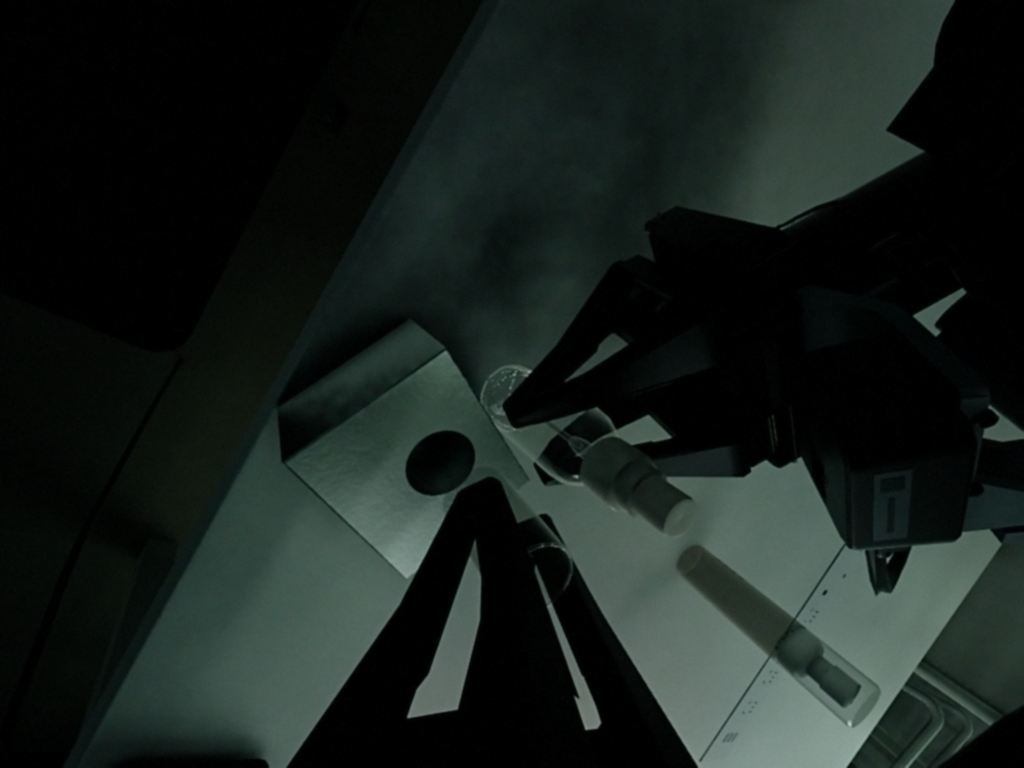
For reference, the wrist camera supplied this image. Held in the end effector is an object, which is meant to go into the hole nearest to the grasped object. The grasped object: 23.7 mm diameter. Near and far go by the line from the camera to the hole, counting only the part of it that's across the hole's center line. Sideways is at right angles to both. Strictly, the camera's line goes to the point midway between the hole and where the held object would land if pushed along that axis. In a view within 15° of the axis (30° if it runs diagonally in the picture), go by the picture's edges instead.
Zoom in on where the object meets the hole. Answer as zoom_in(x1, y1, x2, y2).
zoom_in(350, 400, 540, 590)
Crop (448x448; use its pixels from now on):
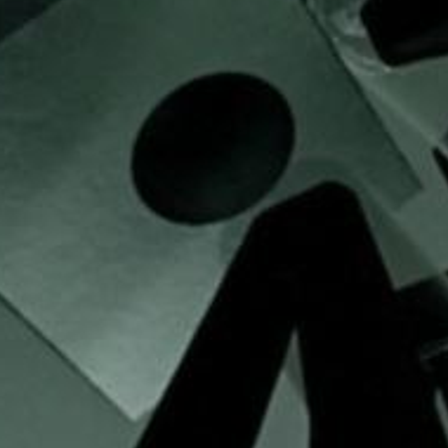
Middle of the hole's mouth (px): x=215, y=150
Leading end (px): x=299, y=233
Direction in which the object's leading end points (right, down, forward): [-0.45, -0.32, 0.84]
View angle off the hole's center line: 35°
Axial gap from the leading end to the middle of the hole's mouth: 24.2 mm
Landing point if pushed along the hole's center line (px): x=240, y=151
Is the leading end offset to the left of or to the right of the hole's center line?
Right
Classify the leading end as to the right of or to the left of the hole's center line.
Right
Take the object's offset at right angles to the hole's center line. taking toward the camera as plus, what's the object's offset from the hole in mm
-3.0 mm
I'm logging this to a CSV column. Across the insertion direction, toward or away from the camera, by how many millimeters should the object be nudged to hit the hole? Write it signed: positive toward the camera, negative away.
3.0
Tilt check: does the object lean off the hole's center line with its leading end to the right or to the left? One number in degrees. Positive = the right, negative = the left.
0
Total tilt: 1°
